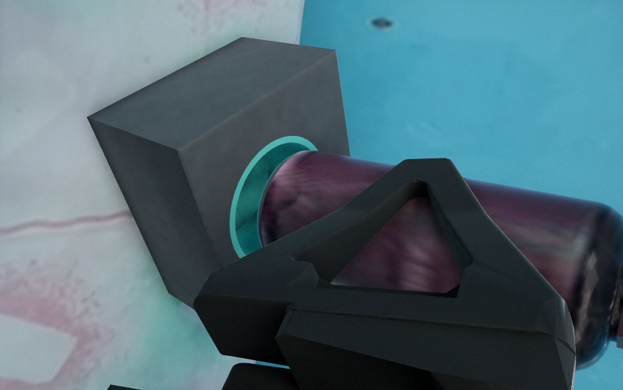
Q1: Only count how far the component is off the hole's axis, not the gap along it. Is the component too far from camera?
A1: Yes
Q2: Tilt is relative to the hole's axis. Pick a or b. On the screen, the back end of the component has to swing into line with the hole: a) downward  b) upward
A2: a
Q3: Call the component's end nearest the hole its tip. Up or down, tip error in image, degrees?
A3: Down 5°
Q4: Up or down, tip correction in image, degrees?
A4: Up 5°
